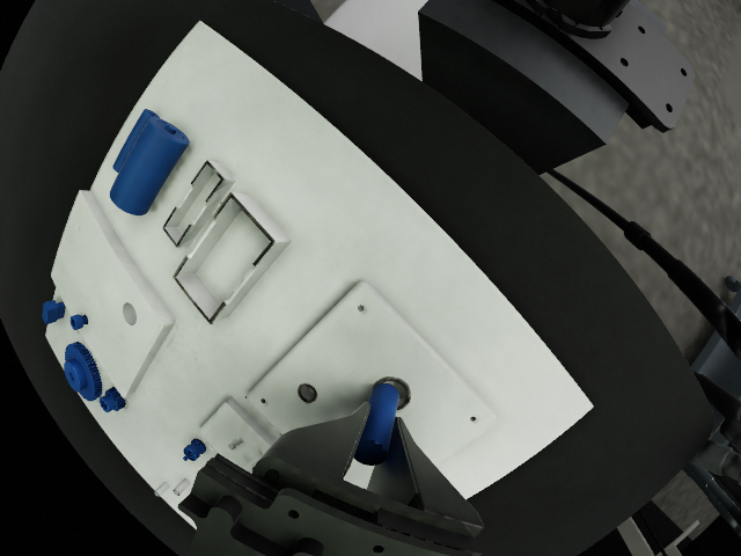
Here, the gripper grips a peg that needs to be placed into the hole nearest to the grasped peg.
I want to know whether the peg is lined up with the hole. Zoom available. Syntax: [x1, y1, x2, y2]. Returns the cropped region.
[330, 360, 450, 480]
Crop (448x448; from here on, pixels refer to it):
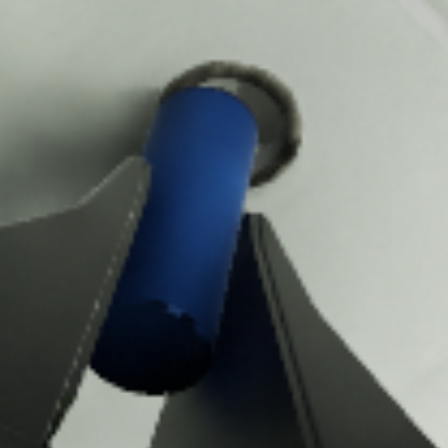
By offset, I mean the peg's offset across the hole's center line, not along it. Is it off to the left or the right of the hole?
left
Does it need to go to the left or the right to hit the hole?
right
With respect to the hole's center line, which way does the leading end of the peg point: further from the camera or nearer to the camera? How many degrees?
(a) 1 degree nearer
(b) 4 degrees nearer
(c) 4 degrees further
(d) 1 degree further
b
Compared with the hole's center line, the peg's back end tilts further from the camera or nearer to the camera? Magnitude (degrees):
Further, 4 degrees
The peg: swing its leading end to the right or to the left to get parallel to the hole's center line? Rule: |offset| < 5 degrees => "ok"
ok
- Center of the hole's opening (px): (227, 130)
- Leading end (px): (205, 129)
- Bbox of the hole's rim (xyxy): [170, 79, 285, 178]
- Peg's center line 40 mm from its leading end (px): (157, 301)
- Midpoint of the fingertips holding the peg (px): (185, 227)
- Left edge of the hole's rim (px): (171, 116)
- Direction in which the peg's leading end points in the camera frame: [0.18, -0.21, 0.96]
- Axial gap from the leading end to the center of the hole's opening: 2 mm
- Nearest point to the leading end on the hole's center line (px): (226, 135)
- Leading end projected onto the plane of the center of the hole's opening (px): (207, 123)
